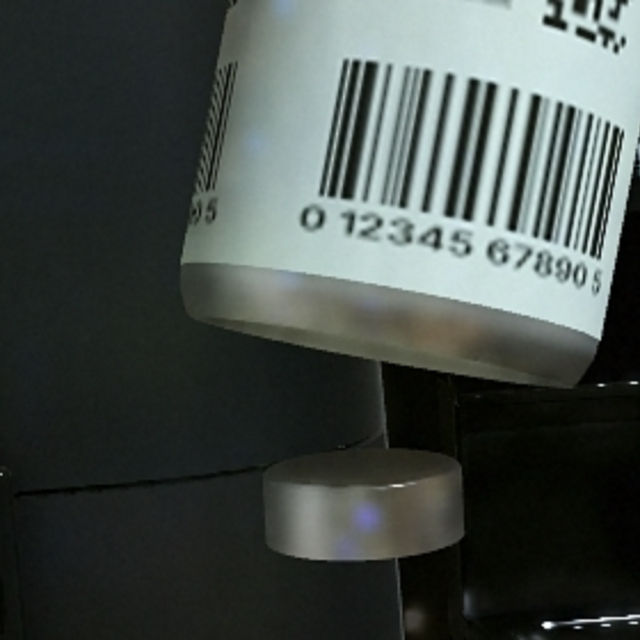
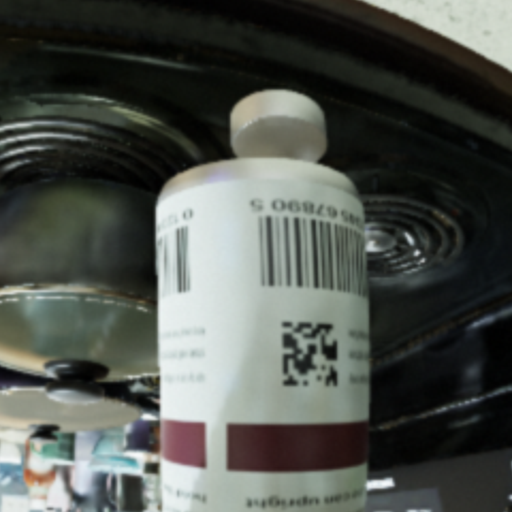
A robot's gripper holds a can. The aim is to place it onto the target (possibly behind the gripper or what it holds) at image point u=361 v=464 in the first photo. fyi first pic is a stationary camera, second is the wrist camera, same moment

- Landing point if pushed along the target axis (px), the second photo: (256, 146)
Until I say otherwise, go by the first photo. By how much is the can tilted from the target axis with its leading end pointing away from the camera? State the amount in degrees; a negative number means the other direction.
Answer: -9
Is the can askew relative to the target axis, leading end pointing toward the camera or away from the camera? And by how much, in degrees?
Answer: 9° toward
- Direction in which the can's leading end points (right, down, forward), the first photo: [-0.18, 0.98, 0.02]
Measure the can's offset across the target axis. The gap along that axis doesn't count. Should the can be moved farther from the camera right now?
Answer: Yes
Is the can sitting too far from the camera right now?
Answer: No
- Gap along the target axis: 15.2 mm
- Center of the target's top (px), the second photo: (279, 146)
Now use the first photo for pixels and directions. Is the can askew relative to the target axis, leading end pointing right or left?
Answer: Left
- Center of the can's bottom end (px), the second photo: (258, 190)
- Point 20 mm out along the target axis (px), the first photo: (353, 312)
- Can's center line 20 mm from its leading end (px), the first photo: (408, 195)
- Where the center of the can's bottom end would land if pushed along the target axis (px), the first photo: (385, 471)
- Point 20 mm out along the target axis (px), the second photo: (283, 206)
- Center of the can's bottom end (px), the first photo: (379, 352)
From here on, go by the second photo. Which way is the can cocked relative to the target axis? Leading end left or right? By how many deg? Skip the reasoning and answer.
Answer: 1° left
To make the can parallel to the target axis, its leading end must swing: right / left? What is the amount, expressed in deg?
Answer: 1° right
